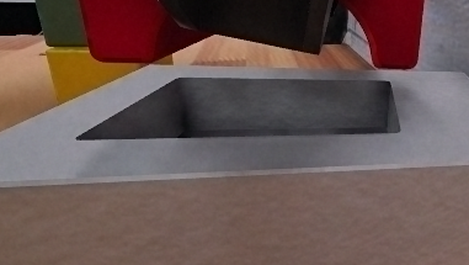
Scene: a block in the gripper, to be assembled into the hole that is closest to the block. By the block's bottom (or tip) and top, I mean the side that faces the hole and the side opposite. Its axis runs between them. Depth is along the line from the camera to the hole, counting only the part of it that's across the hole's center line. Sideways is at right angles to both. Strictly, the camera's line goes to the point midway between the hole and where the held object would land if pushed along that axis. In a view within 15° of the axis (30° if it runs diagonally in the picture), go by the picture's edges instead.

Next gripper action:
Shift the block 3 mm left. Then guide it straight in.
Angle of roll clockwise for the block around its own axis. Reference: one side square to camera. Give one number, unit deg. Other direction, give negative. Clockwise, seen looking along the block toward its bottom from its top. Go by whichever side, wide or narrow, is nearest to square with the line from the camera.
12
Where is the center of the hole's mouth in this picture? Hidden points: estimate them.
x=277, y=101
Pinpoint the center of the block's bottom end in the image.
x=290, y=48
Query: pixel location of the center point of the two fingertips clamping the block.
x=285, y=20
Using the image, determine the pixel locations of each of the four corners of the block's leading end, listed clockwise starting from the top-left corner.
x=88, y=64, x=186, y=30, x=399, y=39, x=418, y=71
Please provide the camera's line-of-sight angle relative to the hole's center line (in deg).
65
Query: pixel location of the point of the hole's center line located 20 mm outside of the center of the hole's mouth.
x=274, y=24
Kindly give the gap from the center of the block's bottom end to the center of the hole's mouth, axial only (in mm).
14
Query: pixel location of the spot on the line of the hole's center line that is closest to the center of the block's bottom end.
x=275, y=48
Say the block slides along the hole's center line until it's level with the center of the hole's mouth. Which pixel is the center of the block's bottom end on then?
x=291, y=100
